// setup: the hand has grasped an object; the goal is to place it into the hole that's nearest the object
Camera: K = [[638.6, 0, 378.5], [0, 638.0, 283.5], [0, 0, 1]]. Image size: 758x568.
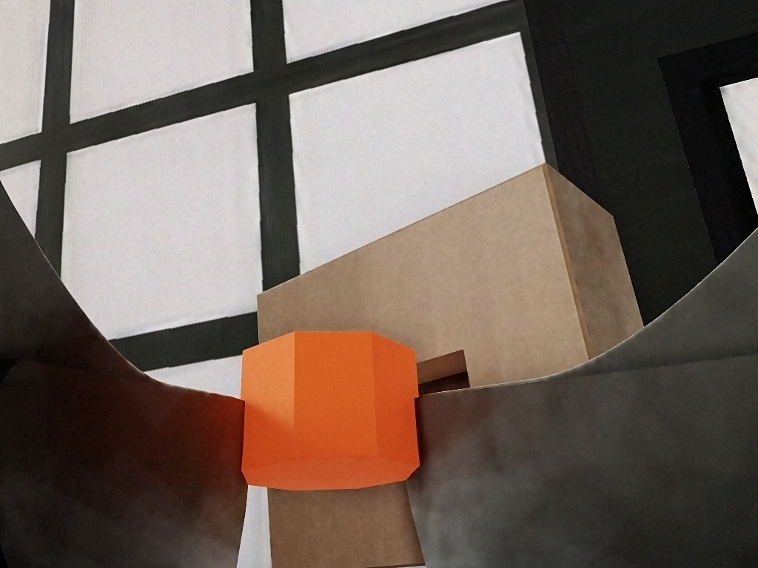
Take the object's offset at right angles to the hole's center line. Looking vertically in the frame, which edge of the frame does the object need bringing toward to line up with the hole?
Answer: The top edge
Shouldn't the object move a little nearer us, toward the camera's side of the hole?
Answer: No
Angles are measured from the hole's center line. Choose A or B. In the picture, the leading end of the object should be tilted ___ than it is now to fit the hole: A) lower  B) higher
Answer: B
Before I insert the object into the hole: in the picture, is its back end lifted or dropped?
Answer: Lifted
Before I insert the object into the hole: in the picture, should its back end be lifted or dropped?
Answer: Dropped
